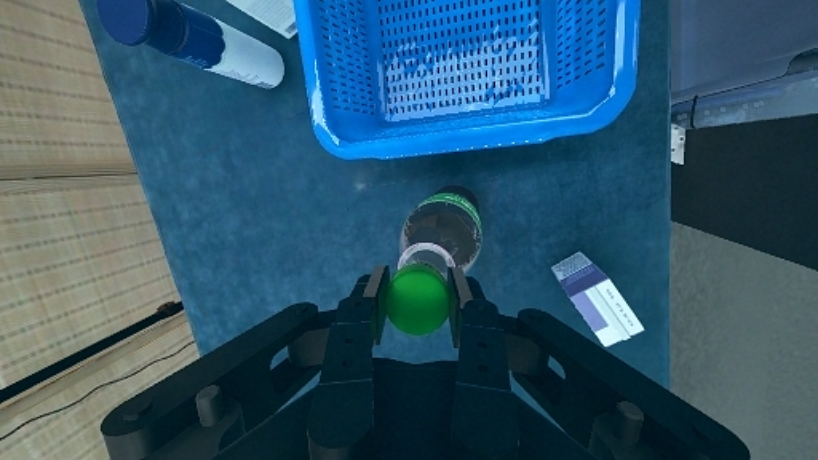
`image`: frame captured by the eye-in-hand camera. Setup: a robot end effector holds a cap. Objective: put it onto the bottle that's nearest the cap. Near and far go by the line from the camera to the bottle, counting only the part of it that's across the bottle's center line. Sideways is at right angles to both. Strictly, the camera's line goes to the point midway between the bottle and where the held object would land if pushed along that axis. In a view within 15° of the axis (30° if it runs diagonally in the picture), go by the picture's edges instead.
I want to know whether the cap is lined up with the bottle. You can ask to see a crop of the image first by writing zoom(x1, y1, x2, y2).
zoom(330, 190, 490, 350)
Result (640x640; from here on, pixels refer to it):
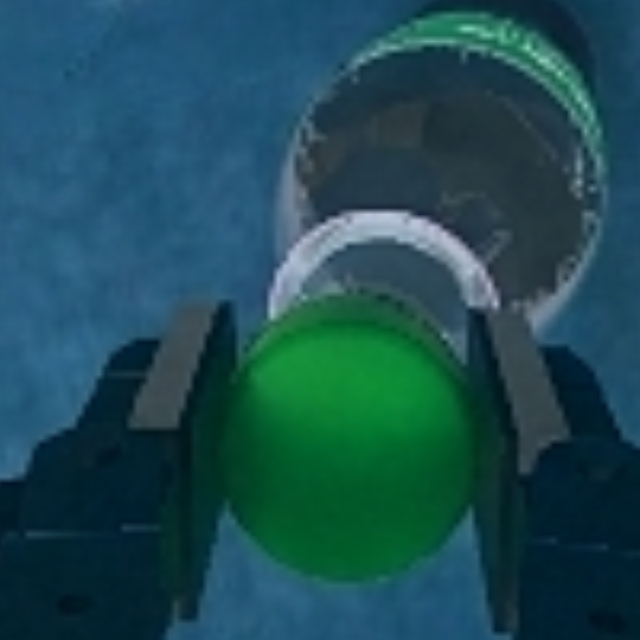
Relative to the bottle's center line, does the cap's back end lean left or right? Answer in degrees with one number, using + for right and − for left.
5
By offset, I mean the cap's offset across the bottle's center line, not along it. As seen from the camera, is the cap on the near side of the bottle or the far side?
far
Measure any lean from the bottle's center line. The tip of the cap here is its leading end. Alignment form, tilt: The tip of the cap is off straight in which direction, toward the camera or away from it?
The tip is off straight by 13° away from the camera.
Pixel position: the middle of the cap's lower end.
(349, 415)
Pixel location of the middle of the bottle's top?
(361, 371)
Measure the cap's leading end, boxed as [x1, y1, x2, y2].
[225, 293, 473, 537]
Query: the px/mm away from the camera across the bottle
7.1
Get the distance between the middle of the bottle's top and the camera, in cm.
15.9 cm
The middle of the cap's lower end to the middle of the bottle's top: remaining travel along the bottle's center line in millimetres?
7.0 mm
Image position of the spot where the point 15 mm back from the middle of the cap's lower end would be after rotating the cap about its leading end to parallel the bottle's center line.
(323, 474)
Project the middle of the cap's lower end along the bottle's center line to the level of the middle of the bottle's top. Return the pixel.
(359, 392)
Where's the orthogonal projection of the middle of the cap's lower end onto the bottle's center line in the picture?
(351, 394)
